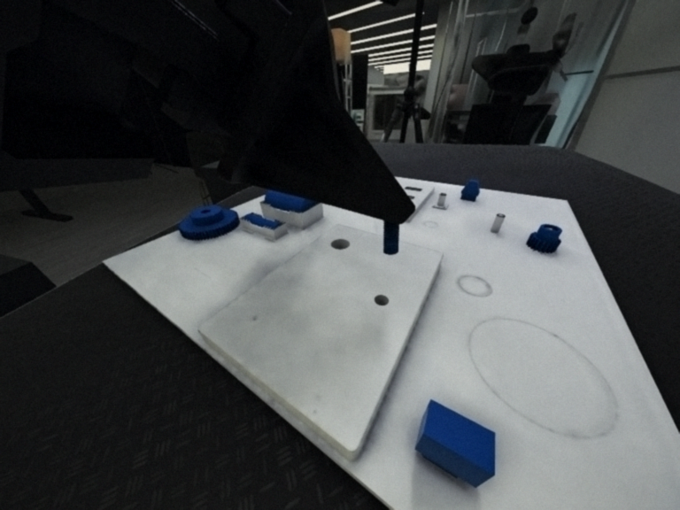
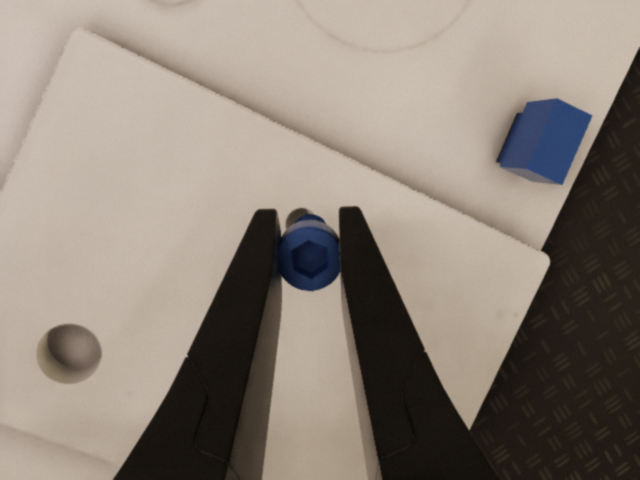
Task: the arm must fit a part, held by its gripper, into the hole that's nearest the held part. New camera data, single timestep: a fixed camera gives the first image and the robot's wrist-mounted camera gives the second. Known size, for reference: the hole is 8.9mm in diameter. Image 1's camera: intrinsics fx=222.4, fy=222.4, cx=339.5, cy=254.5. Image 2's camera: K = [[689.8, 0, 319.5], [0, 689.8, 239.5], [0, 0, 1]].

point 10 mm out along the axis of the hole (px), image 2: (307, 228)
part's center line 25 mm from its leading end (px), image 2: (309, 256)
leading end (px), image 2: (310, 231)
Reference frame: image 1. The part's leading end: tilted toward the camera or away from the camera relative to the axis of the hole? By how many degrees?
toward, 9°
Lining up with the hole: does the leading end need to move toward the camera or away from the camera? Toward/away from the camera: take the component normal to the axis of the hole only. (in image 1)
toward
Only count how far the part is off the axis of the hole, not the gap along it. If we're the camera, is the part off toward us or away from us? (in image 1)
away from us
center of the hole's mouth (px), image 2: (301, 224)
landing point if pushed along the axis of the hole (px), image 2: (290, 215)
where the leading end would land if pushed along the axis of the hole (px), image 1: (385, 296)
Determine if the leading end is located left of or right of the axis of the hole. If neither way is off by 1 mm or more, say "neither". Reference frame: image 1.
right
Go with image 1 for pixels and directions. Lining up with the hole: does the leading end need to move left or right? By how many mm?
left, 2 mm
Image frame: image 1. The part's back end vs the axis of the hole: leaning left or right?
left
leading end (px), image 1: (390, 251)
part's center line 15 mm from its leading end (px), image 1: (391, 226)
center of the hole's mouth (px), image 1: (381, 300)
